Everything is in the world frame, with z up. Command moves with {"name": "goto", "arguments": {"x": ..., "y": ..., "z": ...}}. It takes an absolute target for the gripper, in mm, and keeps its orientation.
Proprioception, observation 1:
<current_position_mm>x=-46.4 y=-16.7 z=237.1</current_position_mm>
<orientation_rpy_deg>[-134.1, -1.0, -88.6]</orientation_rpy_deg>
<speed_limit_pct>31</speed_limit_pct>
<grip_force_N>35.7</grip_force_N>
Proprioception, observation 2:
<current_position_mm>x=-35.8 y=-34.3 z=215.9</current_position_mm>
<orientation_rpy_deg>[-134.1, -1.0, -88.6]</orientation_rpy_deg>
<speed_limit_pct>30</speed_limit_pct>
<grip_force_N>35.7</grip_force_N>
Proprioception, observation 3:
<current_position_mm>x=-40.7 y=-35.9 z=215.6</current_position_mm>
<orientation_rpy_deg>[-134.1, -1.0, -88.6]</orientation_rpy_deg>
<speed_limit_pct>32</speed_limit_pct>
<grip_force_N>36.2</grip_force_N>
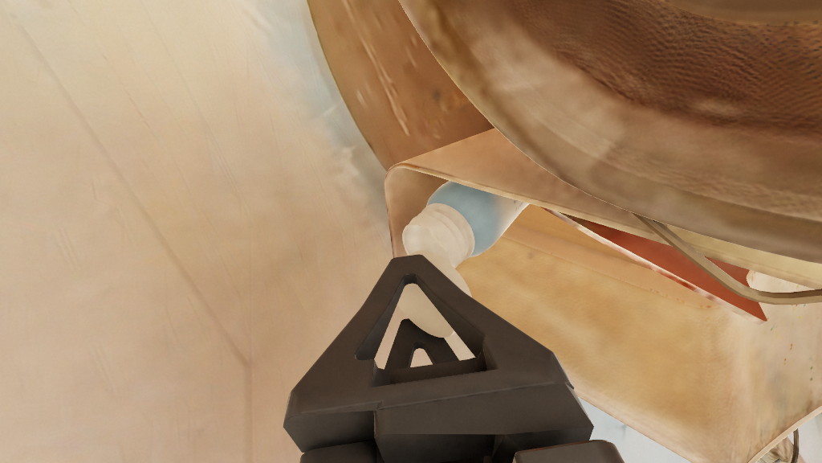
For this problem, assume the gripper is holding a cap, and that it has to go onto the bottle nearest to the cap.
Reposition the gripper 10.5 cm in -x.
{"name": "goto", "arguments": {"x": -145.7, "y": -35.9, "z": 215.6}}
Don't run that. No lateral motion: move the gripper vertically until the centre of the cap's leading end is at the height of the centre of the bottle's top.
{"name": "goto", "arguments": {"x": -40.7, "y": -35.9, "z": 198.7}}
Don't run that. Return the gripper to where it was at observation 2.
{"name": "goto", "arguments": {"x": -35.8, "y": -34.3, "z": 215.9}}
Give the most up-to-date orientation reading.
[-134.1, -1.0, -88.6]
